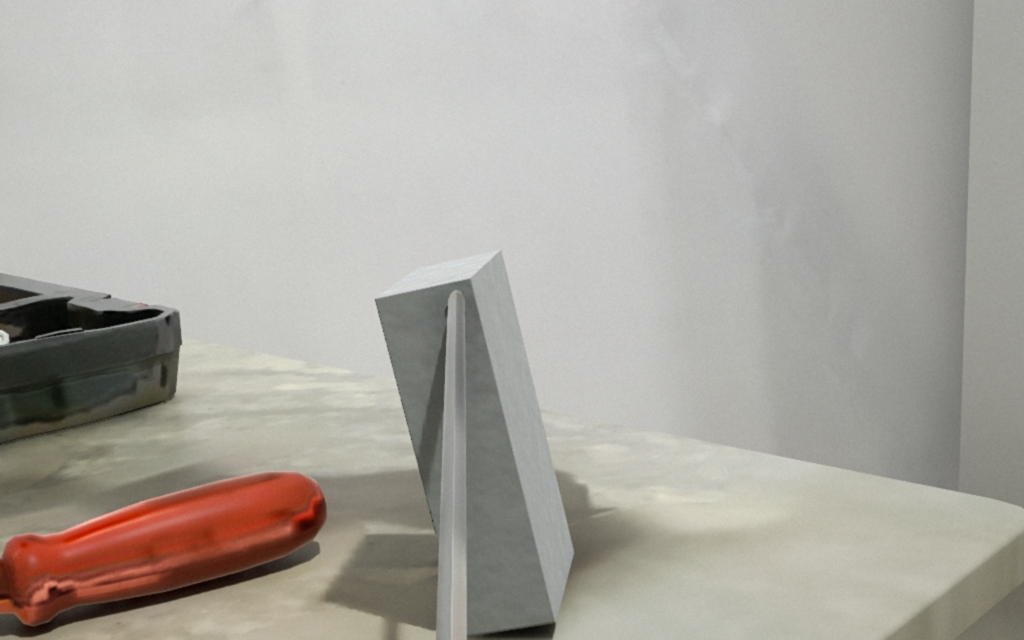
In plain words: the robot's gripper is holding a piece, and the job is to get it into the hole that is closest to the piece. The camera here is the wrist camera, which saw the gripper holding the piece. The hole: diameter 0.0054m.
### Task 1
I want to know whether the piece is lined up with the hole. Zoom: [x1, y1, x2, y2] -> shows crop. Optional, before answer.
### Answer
[410, 240, 510, 340]
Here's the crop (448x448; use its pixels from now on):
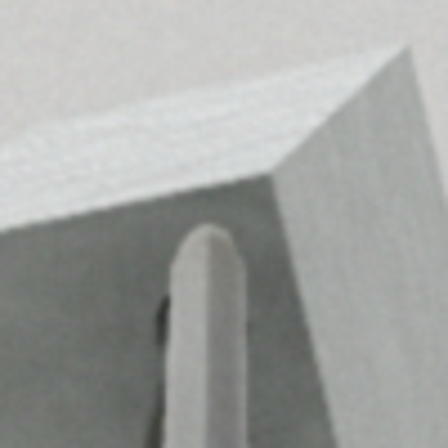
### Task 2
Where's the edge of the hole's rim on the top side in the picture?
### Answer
(201, 281)
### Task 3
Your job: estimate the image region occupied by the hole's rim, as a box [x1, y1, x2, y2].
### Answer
[154, 282, 249, 379]
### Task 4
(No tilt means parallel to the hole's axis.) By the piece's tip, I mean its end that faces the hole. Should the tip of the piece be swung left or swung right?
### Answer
It should be swung right.
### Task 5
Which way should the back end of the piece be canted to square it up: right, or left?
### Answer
It should be canted left.
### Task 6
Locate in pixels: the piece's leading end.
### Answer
(208, 236)
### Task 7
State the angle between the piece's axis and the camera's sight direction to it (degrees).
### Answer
18 deg
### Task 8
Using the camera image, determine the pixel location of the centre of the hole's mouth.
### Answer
(201, 330)
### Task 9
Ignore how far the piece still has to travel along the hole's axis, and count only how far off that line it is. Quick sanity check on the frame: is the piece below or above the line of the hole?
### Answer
Above
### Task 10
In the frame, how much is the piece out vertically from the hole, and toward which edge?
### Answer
5.3 mm, toward the top edge
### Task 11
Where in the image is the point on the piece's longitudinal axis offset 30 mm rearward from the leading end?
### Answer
(205, 426)
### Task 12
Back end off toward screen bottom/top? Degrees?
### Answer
Toward screen bottom, 8°
